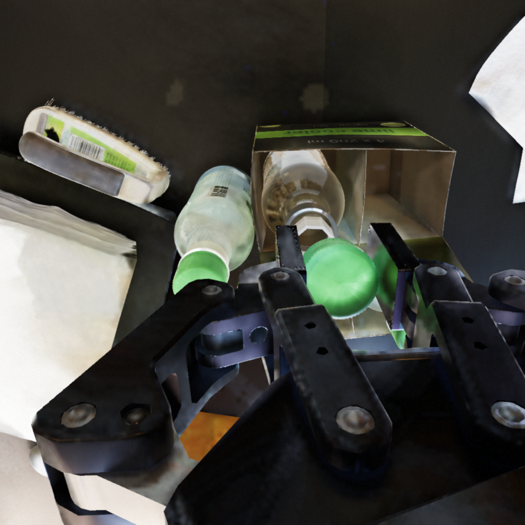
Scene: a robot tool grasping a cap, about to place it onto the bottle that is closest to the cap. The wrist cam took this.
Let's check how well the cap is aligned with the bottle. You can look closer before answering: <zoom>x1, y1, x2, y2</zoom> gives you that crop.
<zoom>250, 150, 420, 320</zoom>
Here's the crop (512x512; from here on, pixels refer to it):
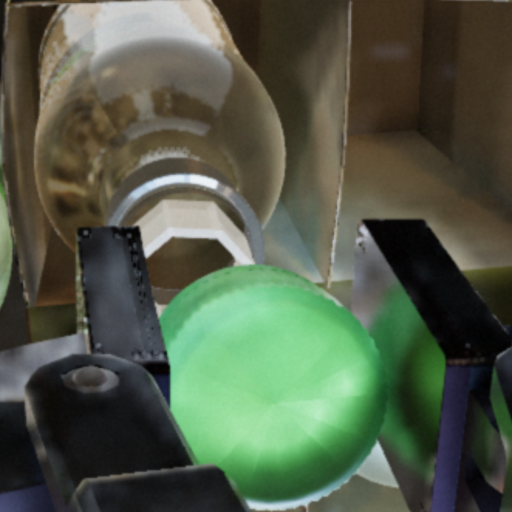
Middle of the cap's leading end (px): [249, 370]
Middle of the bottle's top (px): [190, 289]
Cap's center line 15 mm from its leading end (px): [271, 399]
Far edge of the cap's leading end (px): [278, 468]
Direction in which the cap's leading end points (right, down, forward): [-0.02, -0.19, 0.98]
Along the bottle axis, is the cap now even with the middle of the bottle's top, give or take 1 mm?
No
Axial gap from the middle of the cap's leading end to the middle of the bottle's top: 45.2 mm
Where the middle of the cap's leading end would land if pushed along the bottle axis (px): [210, 242]
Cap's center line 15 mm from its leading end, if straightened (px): [266, 427]
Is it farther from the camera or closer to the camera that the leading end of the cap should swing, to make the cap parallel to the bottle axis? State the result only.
Closer
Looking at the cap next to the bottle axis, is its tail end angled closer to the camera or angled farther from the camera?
Closer
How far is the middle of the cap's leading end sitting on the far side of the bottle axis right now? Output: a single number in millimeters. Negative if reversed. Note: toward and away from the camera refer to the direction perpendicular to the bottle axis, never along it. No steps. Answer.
-6.4
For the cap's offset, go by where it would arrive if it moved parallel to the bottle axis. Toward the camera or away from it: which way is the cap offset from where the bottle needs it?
Toward
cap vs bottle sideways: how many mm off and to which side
4.8 mm, right
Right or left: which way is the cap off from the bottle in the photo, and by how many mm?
Right, 4.8 mm
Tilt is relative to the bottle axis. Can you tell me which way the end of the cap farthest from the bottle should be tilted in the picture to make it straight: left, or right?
Left
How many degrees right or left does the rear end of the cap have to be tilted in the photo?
5° left.
